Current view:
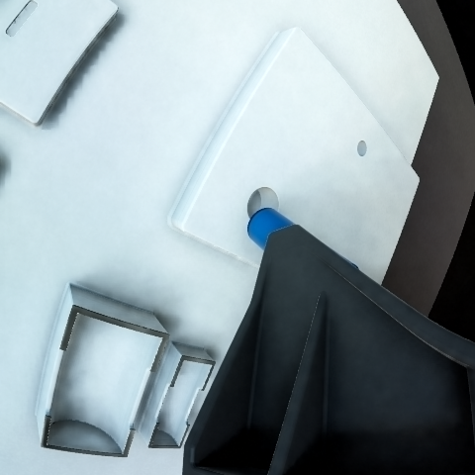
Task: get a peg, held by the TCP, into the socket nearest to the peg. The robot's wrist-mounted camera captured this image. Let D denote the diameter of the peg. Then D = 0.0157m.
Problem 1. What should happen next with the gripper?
Swing the peg's back end 13° up in the image and 3° farther from the camera, pivoting on its leading end. Move the peg 0.0076 m up in the image and 0.0030 m farther from the camera. Then slide it straight in.
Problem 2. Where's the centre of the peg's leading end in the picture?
(264, 225)
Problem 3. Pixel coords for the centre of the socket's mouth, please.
(263, 206)
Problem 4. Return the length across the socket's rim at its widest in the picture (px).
39
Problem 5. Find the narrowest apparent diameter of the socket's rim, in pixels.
31
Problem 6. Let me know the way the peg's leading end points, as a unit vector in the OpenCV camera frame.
[-0.59, -0.35, 0.72]
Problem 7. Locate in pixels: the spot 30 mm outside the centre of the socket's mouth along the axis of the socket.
(312, 217)
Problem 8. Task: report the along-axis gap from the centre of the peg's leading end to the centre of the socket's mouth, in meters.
0.0076
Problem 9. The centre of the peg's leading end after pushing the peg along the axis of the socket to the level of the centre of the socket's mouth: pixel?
(253, 222)
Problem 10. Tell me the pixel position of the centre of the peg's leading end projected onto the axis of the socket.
(274, 209)
